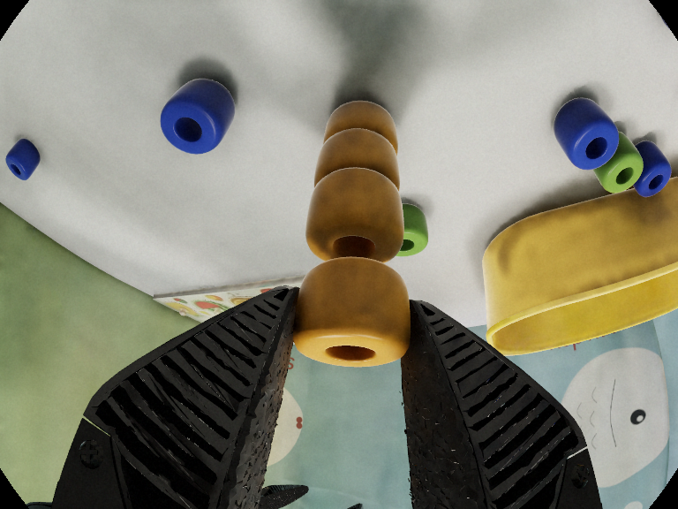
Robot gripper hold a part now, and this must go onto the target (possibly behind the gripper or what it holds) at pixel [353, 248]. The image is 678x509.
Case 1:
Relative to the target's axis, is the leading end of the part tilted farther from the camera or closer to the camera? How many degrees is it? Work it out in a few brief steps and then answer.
If it were straight, the part would be seen about 66° from end-on
It's seen about 58° from end-on
Its back end leans 66 - 58 = 8° closer to the camera, so its leading end points farther from the camera
So: 8 degrees farther
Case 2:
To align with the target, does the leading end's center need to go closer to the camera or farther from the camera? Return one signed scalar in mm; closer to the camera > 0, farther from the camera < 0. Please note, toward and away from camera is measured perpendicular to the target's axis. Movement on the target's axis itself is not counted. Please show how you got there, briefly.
Leading end at (354, 284), target at (353, 248)
Gap along the axis ≈ 9.8 mm
Pushed straight on, it lands at (355, 252)
Its miss has a component of 4.0 px farther from the camera
Scale that way ≈ 1.85 px/mm
Offset = 4.0 / 1.85 = 2.2 mm
So: +2.2
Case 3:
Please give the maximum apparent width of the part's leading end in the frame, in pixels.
100
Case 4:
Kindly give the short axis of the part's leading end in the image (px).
54
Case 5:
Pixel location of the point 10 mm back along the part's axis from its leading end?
(352, 319)
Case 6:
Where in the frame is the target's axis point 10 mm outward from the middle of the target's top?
(352, 281)
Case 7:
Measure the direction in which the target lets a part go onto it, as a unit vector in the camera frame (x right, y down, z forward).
[0.07, -0.86, 0.50]
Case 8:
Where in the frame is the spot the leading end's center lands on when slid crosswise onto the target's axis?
(352, 281)
